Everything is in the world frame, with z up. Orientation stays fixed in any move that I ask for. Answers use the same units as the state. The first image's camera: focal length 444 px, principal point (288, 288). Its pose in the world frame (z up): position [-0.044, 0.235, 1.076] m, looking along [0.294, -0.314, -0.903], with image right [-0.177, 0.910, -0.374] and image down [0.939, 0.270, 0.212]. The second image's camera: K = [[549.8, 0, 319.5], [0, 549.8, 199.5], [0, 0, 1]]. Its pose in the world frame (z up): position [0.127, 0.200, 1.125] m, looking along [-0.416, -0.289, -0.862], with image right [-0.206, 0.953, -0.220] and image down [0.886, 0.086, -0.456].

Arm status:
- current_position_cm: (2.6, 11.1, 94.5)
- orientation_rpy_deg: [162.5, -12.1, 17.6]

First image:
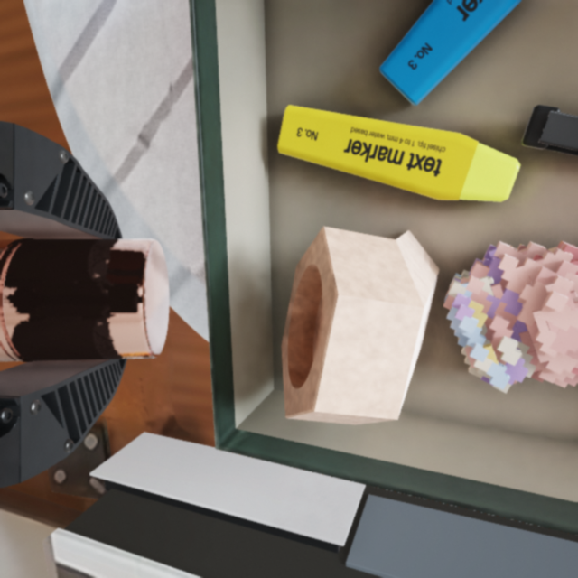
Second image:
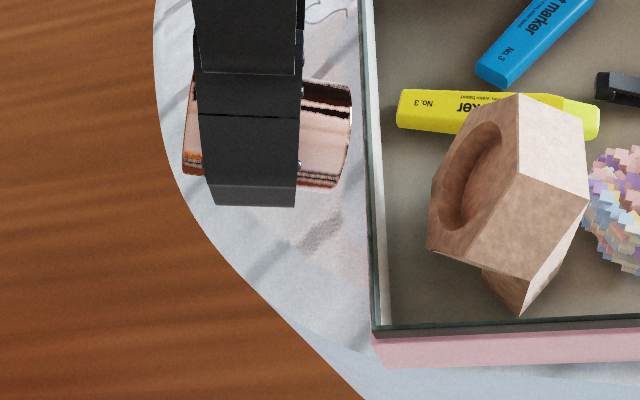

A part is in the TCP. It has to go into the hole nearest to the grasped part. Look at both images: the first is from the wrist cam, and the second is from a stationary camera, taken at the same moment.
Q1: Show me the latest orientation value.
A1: [162.5, -12.1, 17.6]

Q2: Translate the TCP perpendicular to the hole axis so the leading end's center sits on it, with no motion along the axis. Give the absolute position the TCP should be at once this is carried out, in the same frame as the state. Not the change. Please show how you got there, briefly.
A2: Now at (2.6, 11.1, 94.5)
Move by (0.0, 0.4, 0.7)
x: 2.6 + 0.0 = 2.6
y: 11.1 + 0.4 = 11.5
z: 94.5 + 0.7 = 95.2
=> (2.6, 11.5, 95.2)

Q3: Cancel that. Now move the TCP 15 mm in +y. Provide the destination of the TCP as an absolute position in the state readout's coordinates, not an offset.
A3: (2.6, 12.6, 94.5)
